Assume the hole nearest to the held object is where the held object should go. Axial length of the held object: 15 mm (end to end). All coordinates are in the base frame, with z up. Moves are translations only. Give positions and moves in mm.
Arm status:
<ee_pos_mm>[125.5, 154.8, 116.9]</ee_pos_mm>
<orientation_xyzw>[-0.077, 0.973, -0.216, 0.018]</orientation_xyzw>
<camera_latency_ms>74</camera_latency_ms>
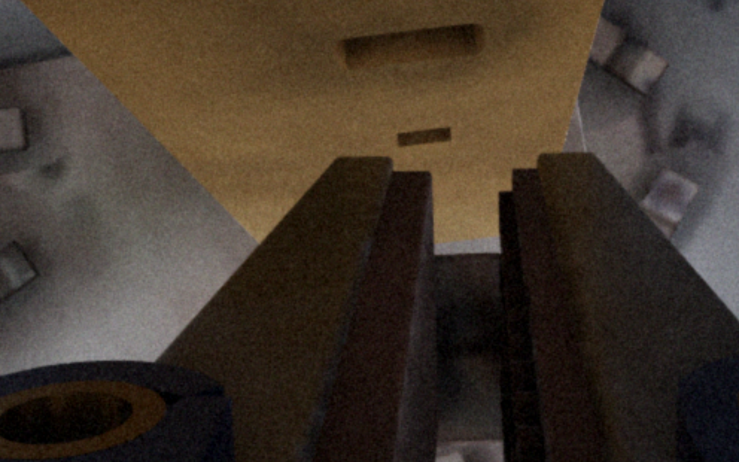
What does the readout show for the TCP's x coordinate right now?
125.5
